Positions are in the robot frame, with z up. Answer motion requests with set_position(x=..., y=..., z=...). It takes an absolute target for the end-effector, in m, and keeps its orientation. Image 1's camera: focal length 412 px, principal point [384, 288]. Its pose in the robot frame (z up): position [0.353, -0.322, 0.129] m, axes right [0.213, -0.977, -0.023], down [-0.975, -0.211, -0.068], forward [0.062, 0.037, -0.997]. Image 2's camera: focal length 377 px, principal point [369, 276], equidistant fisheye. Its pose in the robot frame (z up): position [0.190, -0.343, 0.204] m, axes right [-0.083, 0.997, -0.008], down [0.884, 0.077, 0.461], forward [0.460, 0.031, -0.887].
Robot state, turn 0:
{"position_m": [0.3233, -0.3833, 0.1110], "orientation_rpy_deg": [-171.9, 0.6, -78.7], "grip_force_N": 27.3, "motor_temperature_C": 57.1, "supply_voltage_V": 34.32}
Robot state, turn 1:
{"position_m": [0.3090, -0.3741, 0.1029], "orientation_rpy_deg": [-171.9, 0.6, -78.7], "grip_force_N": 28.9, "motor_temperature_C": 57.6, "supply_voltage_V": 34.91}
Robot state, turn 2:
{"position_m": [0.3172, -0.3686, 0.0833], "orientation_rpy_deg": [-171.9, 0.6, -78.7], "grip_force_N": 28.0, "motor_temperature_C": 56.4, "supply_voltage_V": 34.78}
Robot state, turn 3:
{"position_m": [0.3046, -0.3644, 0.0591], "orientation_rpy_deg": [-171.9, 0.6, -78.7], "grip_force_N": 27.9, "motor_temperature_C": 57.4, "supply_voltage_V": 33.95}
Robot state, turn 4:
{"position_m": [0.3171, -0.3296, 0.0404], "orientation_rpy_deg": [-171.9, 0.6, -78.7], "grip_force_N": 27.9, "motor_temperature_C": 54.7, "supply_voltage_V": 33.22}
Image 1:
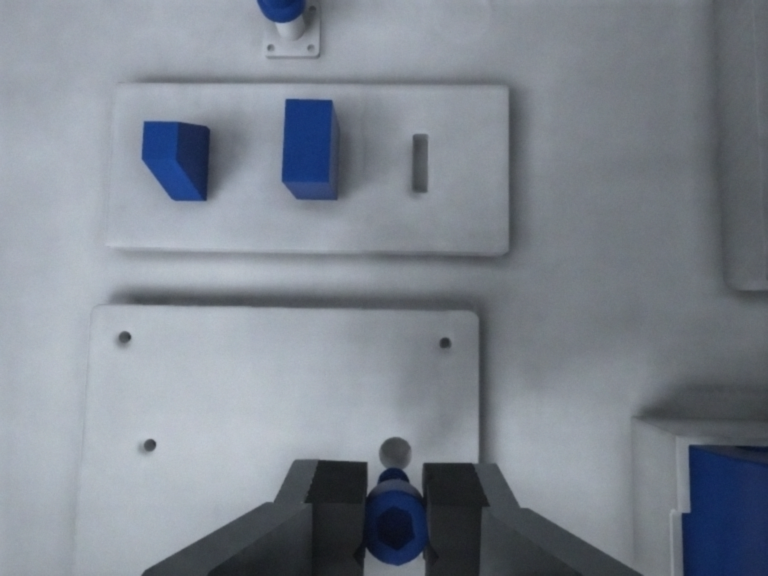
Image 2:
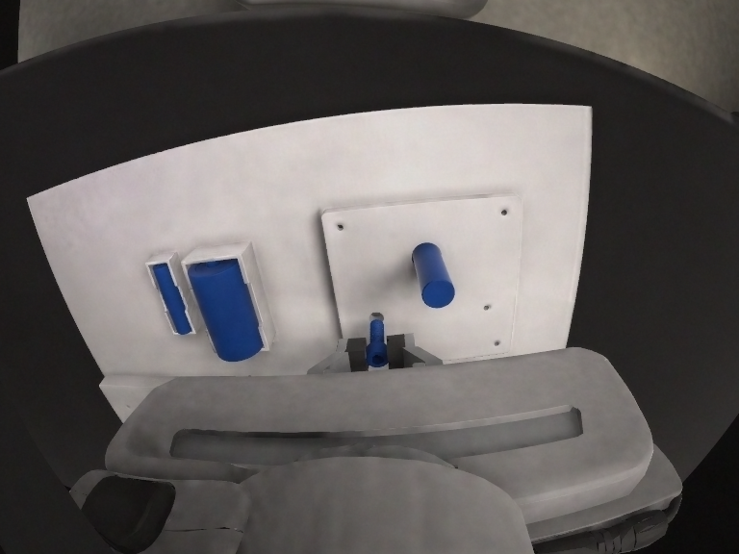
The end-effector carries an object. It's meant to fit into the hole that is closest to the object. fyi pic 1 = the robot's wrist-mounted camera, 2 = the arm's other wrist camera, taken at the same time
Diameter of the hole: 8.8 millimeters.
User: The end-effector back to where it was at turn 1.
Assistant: set_position(x=0.3090, y=-0.3741, z=0.1029)

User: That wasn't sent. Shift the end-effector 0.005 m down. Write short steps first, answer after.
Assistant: Now at [0.3171, -0.3296, 0.0404]
Move by [0.0000, 0.0000, -0.0050]
x: 0.3171 + 0.0000 = 0.3171
y: -0.3296 + 0.0000 = -0.3296
z: 0.0404 - 0.0050 = 0.0354
=> set_position(x=0.3171, y=-0.3296, z=0.0354)
